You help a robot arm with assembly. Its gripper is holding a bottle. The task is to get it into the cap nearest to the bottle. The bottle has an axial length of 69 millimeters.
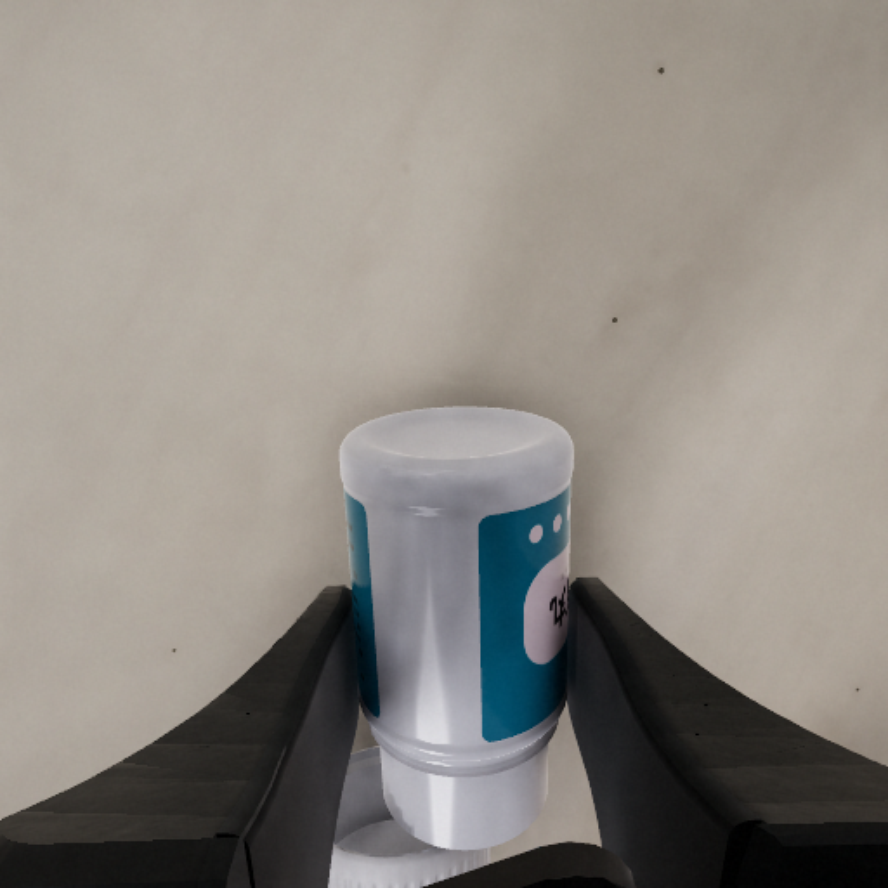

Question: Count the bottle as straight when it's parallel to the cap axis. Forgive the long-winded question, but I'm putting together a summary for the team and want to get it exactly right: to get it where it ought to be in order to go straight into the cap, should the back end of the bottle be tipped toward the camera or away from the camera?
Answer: Away

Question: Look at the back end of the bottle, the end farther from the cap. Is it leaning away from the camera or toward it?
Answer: Toward it

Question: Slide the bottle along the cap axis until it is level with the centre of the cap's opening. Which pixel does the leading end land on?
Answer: [465, 800]

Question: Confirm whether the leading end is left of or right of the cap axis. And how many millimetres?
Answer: Right, 13 mm

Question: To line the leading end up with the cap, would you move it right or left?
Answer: Left

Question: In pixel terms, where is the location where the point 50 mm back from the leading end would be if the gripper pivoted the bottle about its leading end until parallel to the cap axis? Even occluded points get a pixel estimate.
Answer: [458, 519]

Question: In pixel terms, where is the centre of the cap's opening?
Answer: [396, 793]

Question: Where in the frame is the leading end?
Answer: [465, 779]

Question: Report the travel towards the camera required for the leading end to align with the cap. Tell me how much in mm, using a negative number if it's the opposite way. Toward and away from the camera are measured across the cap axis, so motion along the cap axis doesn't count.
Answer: -3

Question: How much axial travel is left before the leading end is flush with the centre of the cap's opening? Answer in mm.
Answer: 4 mm

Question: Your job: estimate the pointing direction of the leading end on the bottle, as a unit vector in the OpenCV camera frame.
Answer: [0.03, 0.96, 0.28]

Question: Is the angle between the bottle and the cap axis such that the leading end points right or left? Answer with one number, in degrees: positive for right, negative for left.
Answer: 1

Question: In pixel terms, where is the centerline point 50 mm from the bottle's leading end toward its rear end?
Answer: [458, 535]
